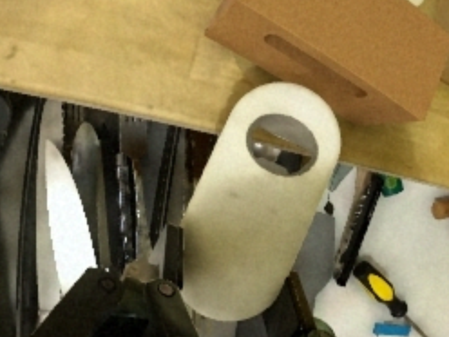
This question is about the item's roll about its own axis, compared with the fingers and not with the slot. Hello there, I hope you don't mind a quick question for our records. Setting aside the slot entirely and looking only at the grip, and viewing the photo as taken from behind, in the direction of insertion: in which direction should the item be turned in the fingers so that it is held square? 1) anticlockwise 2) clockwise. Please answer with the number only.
2

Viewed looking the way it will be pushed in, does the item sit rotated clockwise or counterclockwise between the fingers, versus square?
counterclockwise

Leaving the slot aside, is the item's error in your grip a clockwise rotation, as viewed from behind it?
No

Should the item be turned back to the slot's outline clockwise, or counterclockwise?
clockwise
